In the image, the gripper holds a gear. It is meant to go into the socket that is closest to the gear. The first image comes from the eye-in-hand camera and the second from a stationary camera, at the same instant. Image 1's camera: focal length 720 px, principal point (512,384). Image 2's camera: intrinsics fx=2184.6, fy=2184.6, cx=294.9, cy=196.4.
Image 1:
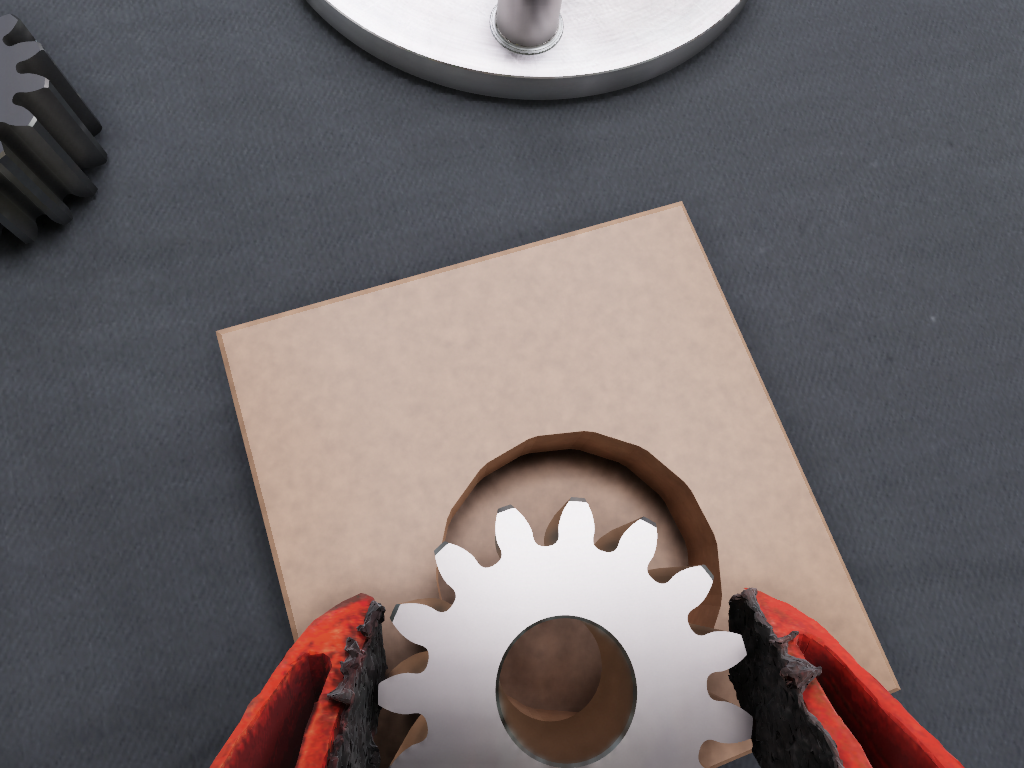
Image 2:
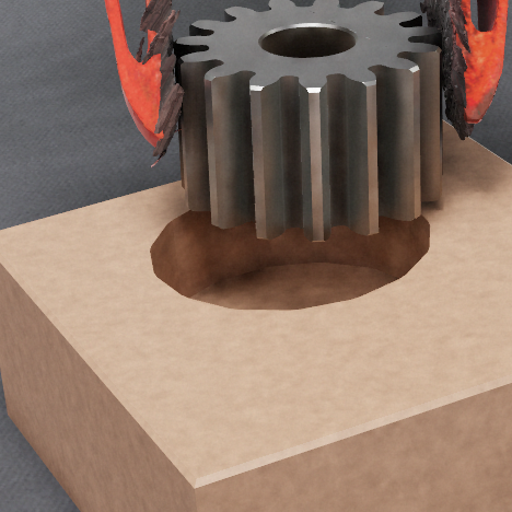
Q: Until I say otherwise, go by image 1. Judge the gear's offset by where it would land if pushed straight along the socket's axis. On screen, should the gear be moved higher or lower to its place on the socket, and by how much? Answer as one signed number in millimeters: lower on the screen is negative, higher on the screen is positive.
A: +13 mm

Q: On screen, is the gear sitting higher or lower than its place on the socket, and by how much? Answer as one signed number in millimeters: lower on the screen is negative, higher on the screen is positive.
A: -13 mm

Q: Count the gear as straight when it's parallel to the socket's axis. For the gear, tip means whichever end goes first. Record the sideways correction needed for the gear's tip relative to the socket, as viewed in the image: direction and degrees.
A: Left, 3°

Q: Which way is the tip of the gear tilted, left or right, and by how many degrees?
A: Right, 3 degrees

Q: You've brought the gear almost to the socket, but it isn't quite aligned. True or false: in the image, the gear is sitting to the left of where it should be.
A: True

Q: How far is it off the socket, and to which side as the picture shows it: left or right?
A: 5 mm to the left
